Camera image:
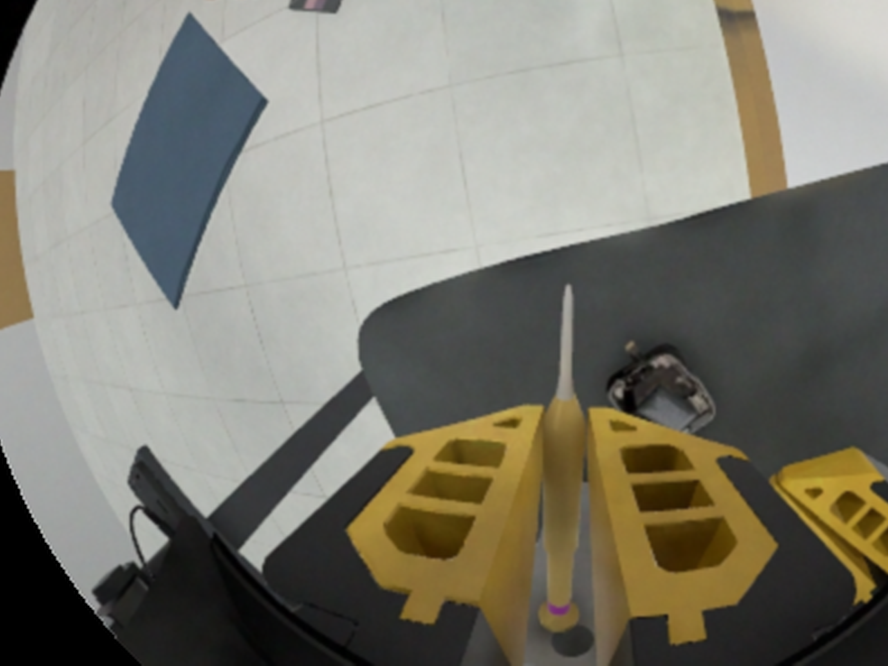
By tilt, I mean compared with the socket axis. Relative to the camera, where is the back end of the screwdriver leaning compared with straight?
Toward the camera

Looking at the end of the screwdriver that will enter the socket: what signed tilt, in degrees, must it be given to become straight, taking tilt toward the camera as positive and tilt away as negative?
6°

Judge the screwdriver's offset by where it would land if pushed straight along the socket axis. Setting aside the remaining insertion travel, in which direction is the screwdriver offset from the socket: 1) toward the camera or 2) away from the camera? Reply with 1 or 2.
2

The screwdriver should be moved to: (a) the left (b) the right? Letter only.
b

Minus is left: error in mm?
-2 mm

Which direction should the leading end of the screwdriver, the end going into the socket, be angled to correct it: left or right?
right

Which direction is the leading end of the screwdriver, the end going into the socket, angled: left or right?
left
